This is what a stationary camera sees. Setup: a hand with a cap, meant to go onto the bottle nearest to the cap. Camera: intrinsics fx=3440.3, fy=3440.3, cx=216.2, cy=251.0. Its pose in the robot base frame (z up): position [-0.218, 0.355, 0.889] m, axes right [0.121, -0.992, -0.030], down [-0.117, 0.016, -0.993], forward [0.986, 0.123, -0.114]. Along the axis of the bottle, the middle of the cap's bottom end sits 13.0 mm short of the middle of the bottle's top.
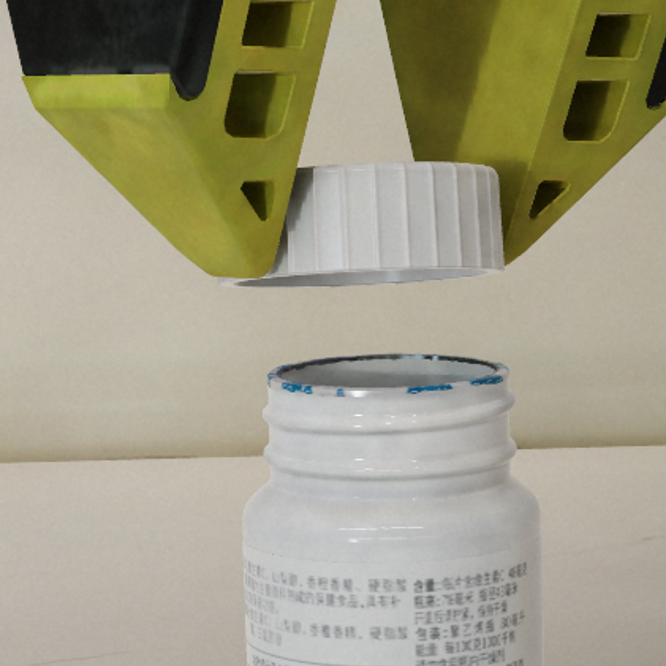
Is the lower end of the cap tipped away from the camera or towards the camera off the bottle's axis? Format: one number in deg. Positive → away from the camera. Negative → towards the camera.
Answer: -10

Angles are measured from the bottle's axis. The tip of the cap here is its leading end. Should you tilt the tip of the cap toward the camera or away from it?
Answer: away

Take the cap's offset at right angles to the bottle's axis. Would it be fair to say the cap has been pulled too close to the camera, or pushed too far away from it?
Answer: pushed

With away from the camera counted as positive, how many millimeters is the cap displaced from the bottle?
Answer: 5 mm

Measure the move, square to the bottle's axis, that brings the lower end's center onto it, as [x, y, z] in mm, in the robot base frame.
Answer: [-4.4, -4.0, 0.0]

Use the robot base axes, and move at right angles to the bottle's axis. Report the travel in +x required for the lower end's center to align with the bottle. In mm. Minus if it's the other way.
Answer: -4

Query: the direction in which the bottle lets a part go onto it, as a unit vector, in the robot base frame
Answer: [0.00, 0.00, -1.00]

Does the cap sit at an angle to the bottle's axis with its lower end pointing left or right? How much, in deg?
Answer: 1° right

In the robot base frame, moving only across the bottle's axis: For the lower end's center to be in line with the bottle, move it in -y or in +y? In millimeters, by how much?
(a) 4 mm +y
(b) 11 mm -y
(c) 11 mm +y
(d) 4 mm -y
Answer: d

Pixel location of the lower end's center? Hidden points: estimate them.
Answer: [360, 278]

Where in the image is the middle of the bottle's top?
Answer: [388, 370]

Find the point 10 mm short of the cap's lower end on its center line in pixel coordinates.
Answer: [357, 210]

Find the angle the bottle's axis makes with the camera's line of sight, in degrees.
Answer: 81

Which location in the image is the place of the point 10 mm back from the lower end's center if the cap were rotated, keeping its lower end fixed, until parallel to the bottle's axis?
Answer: [359, 210]

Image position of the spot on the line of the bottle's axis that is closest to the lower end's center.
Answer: [385, 281]
